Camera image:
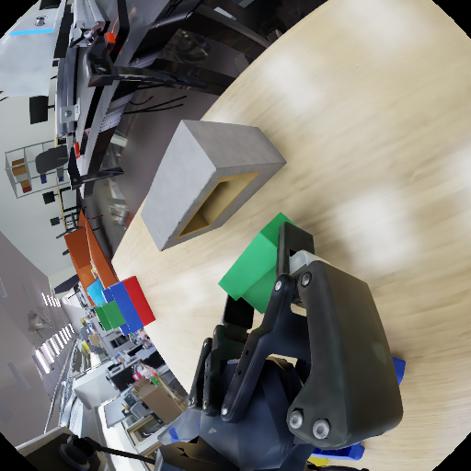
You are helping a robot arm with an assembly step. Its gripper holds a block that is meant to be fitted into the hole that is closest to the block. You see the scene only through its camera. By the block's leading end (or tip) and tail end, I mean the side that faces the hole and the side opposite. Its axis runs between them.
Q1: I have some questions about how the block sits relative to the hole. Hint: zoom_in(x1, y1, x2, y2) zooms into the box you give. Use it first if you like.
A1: zoom_in(140, 130, 310, 300)
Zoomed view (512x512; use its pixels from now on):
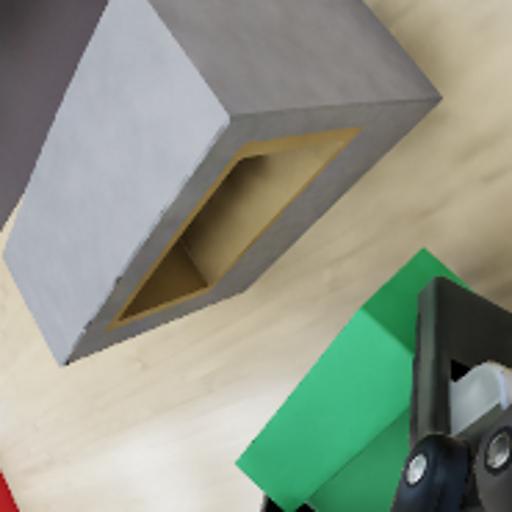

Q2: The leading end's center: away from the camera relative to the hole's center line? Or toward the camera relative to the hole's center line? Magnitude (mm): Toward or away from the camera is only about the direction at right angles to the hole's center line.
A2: away, 2.1 mm

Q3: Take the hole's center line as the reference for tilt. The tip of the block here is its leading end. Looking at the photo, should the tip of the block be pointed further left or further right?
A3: It should be pointed further right.

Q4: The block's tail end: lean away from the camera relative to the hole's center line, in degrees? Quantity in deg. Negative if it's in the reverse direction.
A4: -0.9

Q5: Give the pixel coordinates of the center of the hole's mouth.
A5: (221, 236)

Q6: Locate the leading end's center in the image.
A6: (322, 363)

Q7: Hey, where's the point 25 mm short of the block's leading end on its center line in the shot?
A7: (403, 437)

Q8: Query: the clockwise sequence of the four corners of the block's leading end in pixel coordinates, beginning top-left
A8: (358, 307), (424, 245), (298, 398), (232, 465)

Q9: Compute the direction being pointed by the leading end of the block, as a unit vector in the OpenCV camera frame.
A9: [-0.73, -0.66, 0.14]

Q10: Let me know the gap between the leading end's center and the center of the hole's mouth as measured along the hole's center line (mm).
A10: 37.0 mm

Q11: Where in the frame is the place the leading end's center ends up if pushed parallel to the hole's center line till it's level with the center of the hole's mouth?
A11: (236, 230)

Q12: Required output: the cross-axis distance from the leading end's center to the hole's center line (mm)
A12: 4.2 mm
